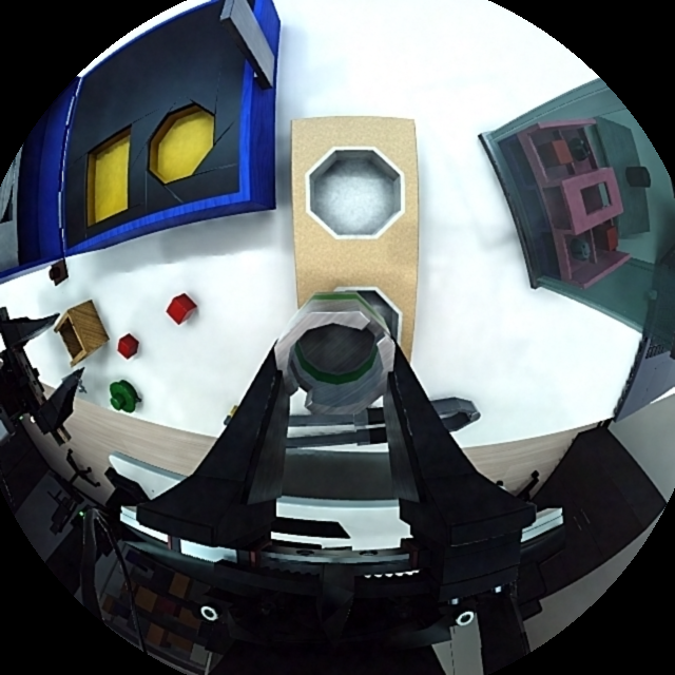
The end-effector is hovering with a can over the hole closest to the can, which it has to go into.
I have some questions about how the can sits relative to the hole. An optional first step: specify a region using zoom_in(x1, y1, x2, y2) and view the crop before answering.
zoom_in(240, 190, 450, 400)
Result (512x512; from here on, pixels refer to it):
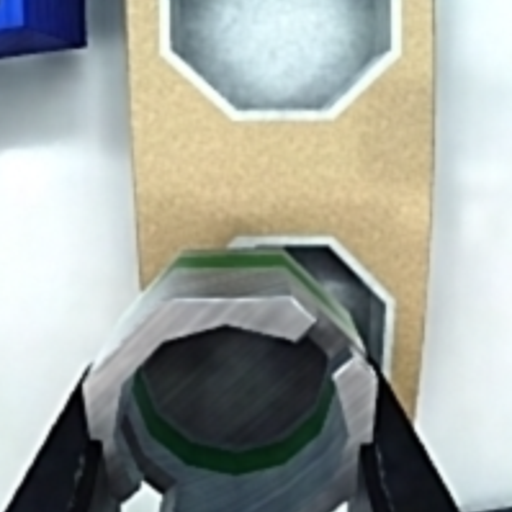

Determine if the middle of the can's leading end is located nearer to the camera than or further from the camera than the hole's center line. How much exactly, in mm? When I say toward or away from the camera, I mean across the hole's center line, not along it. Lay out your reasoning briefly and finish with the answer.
Leading end at (235, 357), hole at (284, 344)
Gap along the axis ≈ 18.0 mm
Pushed straight in, it lands at (238, 324)
Its miss has a component of 20.0 px nearer to the camera
Scale that way ≈ 4.37 px/mm
Offset = 20.0 / 4.37 = 4.6 mm
So: nearer, 4.6 mm

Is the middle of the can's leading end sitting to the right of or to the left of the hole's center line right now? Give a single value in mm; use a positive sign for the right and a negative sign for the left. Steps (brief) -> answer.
Leading end at (235, 357), hole at (284, 344)
Gap along the axis ≈ 18.0 mm
Pushed straight in, it lands at (238, 324)
Its miss has a component of 46.2 px to the left
Scale that way ≈ 4.67 px/mm
Offset = 46.2 / 4.67 = 9.9 mm
So: -9.9

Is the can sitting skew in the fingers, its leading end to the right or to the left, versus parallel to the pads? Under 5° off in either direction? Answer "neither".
neither
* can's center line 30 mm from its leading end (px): (229, 437)
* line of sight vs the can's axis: 23°
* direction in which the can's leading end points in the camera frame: [0.02, -0.39, 0.92]
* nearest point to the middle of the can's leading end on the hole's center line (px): (288, 378)
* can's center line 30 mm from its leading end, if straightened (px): (228, 437)
